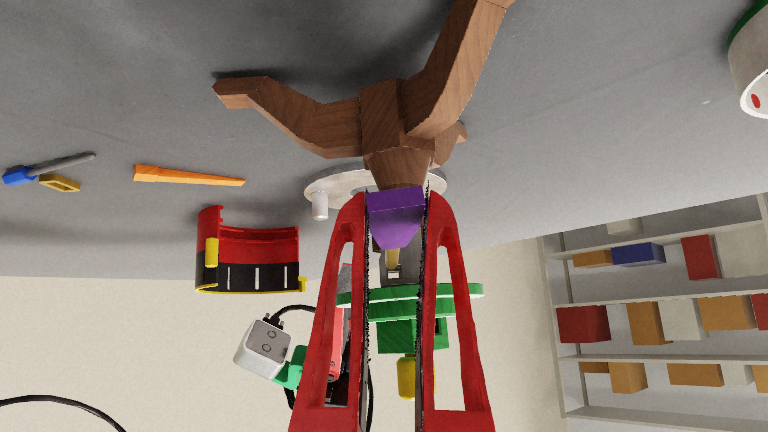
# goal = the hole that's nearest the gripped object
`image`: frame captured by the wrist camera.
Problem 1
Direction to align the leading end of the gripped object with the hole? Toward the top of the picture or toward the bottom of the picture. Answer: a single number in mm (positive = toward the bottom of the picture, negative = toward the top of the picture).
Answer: 2

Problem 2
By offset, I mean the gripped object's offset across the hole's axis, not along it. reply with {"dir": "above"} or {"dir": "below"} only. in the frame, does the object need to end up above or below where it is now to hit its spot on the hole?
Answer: {"dir": "below"}

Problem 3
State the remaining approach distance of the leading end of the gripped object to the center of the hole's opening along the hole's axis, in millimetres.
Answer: Hard to tell when looking along the axis: about 0 to 17 mm. A side view would settle it.

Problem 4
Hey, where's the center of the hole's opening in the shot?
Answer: (394, 271)

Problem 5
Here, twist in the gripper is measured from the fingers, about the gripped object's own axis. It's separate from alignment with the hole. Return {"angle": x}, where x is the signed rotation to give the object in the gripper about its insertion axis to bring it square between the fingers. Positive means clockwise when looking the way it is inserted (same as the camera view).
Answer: {"angle": 10}

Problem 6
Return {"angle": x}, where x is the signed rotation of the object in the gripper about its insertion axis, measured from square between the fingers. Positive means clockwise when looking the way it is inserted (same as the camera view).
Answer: {"angle": -10}

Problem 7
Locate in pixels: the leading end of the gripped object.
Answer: (391, 264)

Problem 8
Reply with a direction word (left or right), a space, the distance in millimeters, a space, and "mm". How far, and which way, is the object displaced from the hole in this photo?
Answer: left 1 mm

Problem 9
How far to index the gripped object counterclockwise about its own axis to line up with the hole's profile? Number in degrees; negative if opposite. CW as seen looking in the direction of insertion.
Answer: -5

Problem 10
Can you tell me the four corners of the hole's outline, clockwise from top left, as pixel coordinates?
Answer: (387, 265), (400, 264), (401, 277), (388, 278)

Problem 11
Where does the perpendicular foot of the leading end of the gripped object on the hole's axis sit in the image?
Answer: (394, 268)

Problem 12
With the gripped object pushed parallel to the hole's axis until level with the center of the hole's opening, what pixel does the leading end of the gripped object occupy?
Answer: (390, 267)

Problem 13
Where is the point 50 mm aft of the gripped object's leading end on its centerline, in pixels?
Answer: (393, 226)

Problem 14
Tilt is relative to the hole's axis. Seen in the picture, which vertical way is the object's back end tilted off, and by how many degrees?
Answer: Up, 6°

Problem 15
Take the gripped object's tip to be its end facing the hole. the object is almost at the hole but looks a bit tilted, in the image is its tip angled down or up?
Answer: its tip is angled down.
